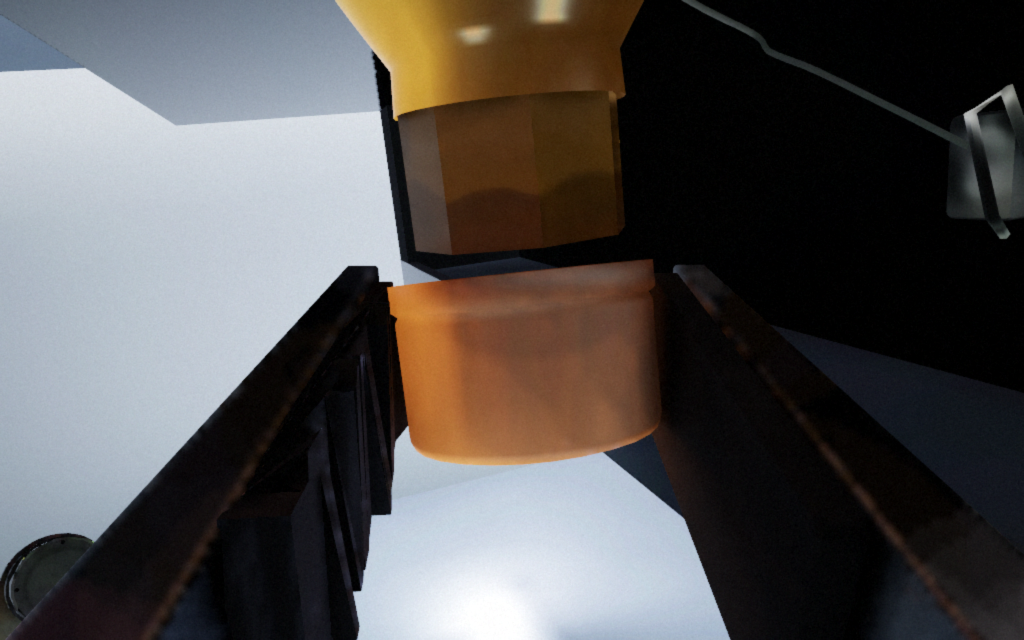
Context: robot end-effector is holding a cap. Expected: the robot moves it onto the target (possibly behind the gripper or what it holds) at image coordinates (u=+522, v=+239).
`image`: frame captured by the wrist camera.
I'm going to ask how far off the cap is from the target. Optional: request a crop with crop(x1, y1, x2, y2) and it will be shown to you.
crop(250, 190, 630, 570)
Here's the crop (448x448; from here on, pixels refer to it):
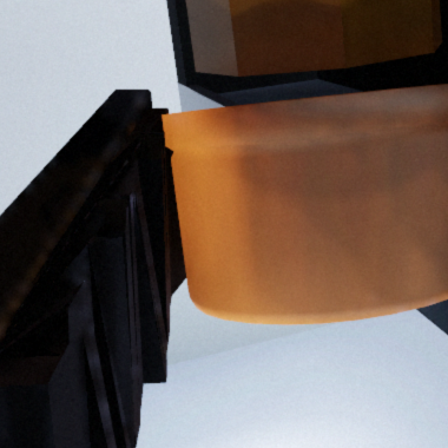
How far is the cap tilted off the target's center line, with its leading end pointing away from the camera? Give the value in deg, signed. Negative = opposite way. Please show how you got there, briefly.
Leading end at [317, 98]
10 mm back along its center line: [327, 197]
If it were straight, that would be at [327, 194]
The difference has a component of 4.6 px toward the camera
At about 2.74 px/mm, that's 4.6 / 2.74 = 1.7 mm
Its rear end leans asin(1.7 / 10) = 10° that way, so its leading end points away from the camera
Answer: 10
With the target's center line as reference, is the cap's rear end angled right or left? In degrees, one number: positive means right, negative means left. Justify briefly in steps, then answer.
Leading end at [317, 98]
10 mm back along its center line: [327, 197]
If it were straight, that would be at [327, 194]
The difference has a component of 0.7 px right
At about 9.8 px/mm, that's 0.7 / 9.8 = 0.1 mm
Its rear end leans asin(0.1 / 10) = 1° that way, so its leading end points left
Answer: 1
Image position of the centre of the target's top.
[320, 57]
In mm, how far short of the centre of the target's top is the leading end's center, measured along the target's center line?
3.8 mm
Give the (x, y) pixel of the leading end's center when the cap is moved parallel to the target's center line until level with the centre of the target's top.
[313, 61]
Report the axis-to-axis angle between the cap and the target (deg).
10
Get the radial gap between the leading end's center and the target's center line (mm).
2.9
